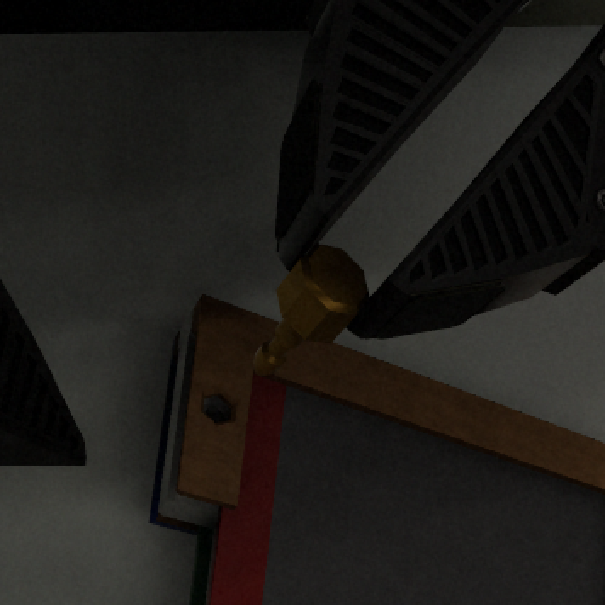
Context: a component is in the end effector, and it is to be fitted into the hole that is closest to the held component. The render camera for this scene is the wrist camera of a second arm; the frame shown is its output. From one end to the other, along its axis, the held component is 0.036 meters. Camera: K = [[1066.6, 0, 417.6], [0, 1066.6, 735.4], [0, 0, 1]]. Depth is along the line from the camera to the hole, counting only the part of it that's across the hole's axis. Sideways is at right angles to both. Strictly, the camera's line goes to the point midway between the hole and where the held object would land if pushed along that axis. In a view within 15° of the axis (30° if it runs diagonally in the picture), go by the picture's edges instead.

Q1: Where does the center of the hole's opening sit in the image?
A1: (218, 406)

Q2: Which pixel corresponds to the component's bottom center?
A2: (258, 371)

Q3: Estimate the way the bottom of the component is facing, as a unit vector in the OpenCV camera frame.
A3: [-0.56, 0.25, 0.79]

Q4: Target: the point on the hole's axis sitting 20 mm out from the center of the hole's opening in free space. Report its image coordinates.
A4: (247, 370)

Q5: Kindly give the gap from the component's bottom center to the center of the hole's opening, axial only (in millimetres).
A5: 22.3 mm

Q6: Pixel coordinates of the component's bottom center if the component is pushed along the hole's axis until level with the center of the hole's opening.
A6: (225, 411)

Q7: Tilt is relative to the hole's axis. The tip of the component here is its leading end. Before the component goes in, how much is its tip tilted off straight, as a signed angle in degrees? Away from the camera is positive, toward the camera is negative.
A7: -8°

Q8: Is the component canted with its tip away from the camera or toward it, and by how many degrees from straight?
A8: Tip toward the camera, 8°

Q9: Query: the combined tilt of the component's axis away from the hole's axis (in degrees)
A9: 8°
